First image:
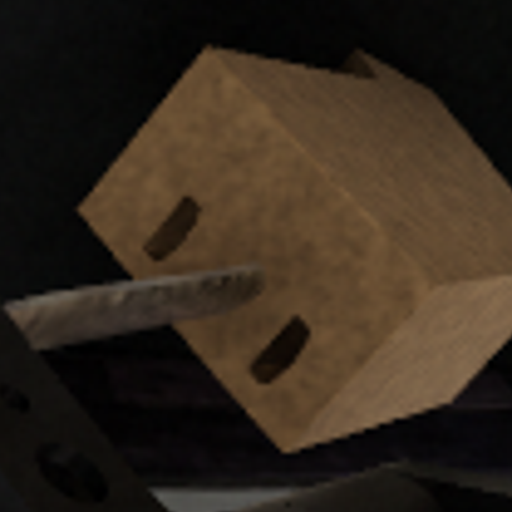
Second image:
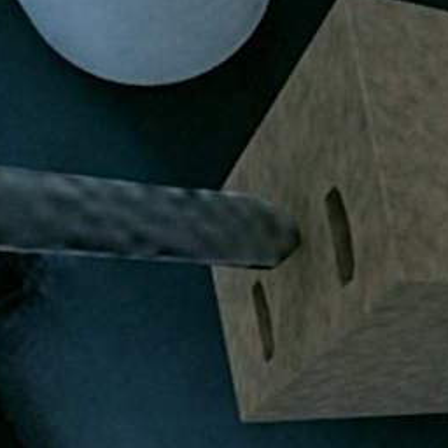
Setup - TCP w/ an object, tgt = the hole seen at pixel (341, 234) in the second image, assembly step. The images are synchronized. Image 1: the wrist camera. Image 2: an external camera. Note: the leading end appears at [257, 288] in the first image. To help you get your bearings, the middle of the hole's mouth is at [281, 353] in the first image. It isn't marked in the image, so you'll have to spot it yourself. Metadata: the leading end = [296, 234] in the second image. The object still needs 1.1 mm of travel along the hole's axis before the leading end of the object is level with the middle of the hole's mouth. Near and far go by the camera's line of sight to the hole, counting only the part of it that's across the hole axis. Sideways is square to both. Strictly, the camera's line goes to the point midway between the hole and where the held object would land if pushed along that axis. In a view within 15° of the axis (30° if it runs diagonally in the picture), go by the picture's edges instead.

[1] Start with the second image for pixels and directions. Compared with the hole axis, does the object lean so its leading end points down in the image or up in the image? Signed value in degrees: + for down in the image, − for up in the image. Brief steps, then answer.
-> Leading end at [296, 234]
30 mm back along its center line: [67, 210]
If it were straight, that would be at [63, 218]
The difference has a component of 8.3 px up in the image
At about 9.59 px/mm, that's 8.3 / 9.59 = 0.9 mm
Its rear end leans asin(0.9 / 30) = 2° that way, so its leading end points down in the image
=> 2
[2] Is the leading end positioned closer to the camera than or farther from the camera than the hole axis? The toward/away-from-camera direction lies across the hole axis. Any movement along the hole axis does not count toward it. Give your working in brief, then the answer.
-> The second image: leading end at [296, 234], hole at [341, 234]
The first image: leading end at [257, 288], hole at [281, 353]
Let g be the gap along the axis, d the offset away from the second image's camera, and s the offset downward in the second image
s ≈ 0.3 mm
In the second image it looks 5.9 mm out along the axis: 0.87 g + 0.49 d = 5.9
In the first image it looks -10.0 mm across the axis (down is positive): -0.99 d + 0.1 s = -10.0
Solving: g = 1.1 mm, d = 10.1 mm
=> farther
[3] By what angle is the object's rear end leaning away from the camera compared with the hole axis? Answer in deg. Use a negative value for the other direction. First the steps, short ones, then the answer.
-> If it were straight, the object would be seen about 63° from end-on
It's seen about 60° from end-on
Its rear end leans 63 - 60 = 3° closer to the camera, so its leading end points farther from the camera
=> -3
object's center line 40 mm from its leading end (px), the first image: [100, 317]
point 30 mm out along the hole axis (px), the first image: [162, 372]
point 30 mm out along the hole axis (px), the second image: [96, 217]
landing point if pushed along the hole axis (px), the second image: [304, 234]
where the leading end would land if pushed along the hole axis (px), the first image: [261, 287]
